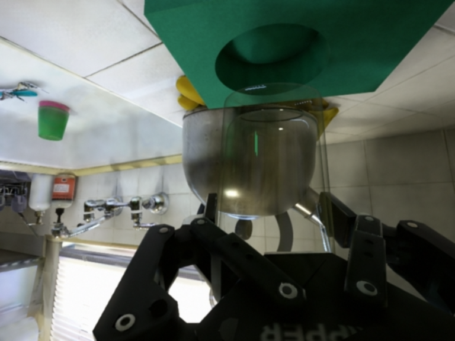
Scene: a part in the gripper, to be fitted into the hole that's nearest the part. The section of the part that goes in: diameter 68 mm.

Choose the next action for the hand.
Swing the part's rear end 2 degrees right and 11 degrees toward the camera, pivoting on its leading end. Move the part 9.9 mm toward the camera. Then push it straight in.
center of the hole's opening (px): (269, 68)
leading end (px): (270, 97)
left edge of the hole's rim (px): (216, 75)
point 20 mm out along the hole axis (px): (271, 97)
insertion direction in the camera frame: [-0.01, -0.99, 0.16]
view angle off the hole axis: 57 degrees
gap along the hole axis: 15.1 mm
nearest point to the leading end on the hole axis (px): (270, 89)
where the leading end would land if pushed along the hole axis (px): (269, 77)
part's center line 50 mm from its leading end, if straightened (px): (273, 169)
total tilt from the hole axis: 11 degrees
